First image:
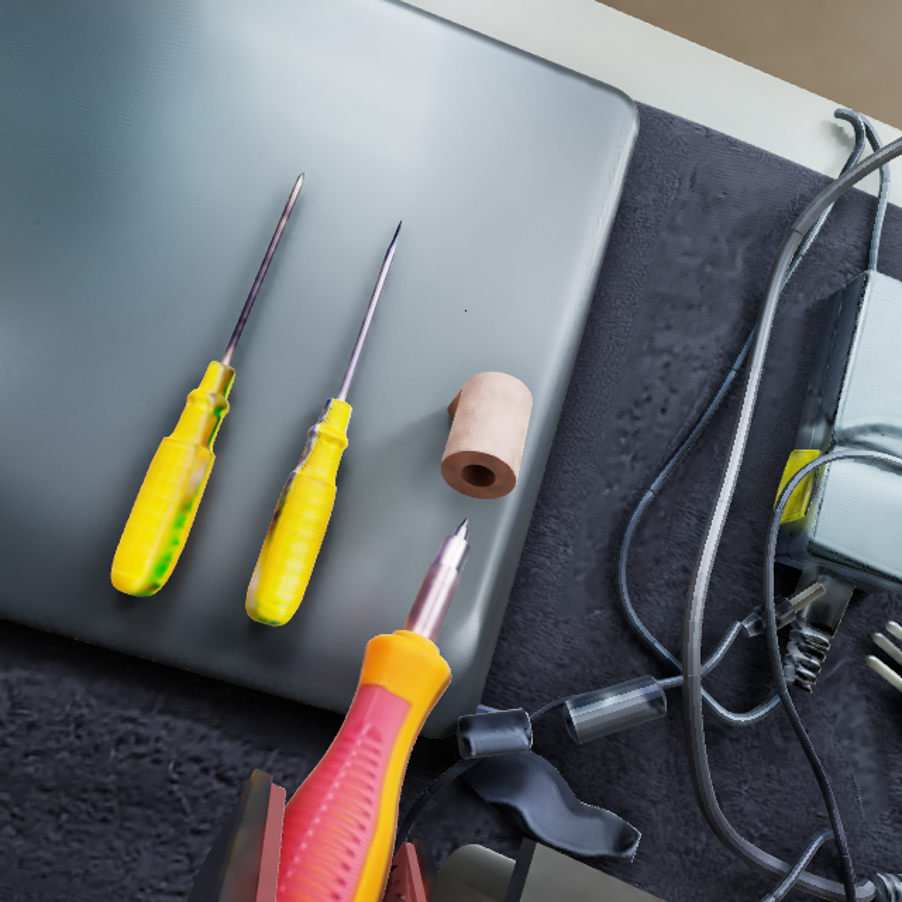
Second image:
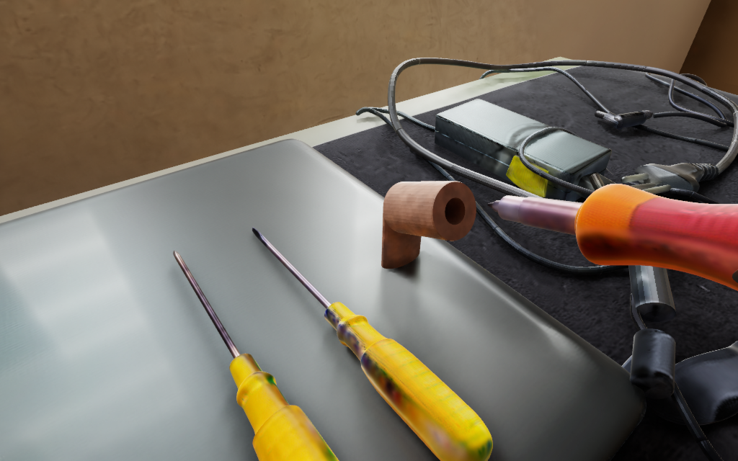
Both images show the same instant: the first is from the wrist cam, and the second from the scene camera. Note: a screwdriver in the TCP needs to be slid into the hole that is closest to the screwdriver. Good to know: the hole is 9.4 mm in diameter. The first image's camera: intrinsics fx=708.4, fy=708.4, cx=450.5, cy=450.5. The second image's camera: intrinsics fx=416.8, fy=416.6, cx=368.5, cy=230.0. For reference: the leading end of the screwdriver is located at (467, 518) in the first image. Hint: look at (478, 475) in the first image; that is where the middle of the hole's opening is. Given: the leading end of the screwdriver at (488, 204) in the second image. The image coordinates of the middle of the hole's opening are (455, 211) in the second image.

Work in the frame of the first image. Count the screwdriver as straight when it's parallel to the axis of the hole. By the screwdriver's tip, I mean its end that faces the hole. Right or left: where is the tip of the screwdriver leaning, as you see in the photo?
right
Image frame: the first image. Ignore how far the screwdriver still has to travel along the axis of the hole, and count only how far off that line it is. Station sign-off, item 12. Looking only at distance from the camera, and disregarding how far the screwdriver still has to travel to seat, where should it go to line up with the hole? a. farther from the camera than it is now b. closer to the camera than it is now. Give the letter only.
a
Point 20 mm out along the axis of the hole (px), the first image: (463, 538)
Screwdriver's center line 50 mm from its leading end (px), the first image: (389, 708)
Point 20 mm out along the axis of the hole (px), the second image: (501, 214)
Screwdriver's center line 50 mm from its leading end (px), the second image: (657, 232)
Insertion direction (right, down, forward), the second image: [-0.53, -0.09, 0.84]
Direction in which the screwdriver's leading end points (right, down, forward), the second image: [-0.43, -0.17, 0.88]
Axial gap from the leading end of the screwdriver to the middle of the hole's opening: 16.5 mm
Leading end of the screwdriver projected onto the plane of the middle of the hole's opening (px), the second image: (451, 202)
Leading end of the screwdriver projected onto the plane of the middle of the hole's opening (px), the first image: (479, 467)
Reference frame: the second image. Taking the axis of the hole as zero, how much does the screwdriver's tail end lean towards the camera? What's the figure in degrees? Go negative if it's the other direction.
+6
